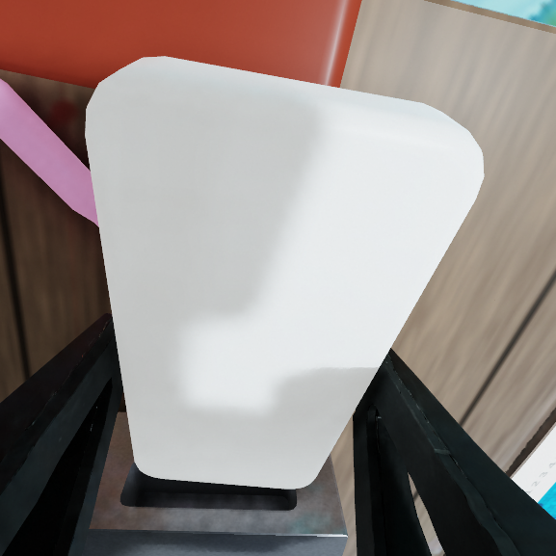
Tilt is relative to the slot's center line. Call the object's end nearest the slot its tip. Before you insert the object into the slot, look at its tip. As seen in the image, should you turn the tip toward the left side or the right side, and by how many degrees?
The right side, 4.4 degrees
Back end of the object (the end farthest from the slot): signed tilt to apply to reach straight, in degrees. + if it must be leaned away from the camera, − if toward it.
12.9°
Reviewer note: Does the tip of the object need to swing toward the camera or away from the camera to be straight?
The tip needs to swing 12.9° toward the camera.
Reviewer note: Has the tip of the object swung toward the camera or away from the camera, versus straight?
The tip has swung 12.9° away from the camera.
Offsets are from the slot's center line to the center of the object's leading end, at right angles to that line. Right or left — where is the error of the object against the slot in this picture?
Right
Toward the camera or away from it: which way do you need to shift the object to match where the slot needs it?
Toward
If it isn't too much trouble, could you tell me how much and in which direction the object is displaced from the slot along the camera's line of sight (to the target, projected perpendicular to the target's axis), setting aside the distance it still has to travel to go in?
2.4 mm away from the camera
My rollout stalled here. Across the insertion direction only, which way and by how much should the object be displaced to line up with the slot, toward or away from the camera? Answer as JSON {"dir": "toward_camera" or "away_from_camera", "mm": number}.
{"dir": "toward_camera", "mm": 2.4}
